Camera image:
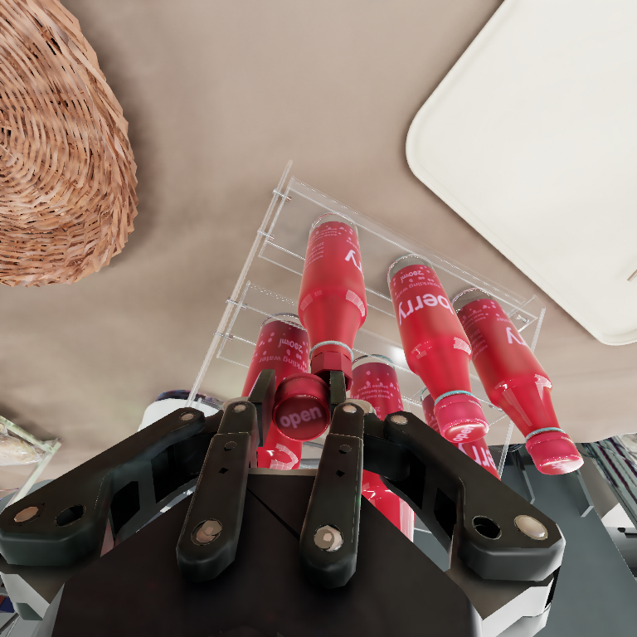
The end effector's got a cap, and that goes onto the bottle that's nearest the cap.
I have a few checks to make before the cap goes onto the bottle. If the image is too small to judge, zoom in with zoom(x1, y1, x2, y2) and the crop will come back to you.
zoom(200, 320, 350, 470)
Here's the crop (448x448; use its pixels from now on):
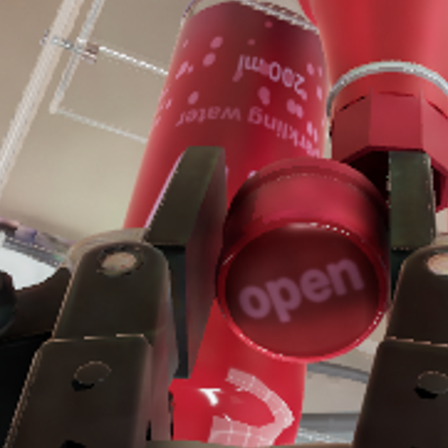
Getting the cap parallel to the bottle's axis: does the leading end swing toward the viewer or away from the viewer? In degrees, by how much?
Toward, 23°
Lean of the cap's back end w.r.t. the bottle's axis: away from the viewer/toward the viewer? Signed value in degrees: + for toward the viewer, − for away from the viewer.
+23
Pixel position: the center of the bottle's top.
(390, 187)
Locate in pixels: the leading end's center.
(308, 231)
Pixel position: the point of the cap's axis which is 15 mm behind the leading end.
(303, 283)
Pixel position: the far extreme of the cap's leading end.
(306, 303)
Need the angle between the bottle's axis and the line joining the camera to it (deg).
52°
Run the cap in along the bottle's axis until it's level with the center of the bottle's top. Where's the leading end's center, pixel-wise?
(313, 186)
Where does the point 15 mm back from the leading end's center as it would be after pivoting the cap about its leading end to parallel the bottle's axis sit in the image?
(300, 309)
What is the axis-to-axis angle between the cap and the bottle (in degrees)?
23°
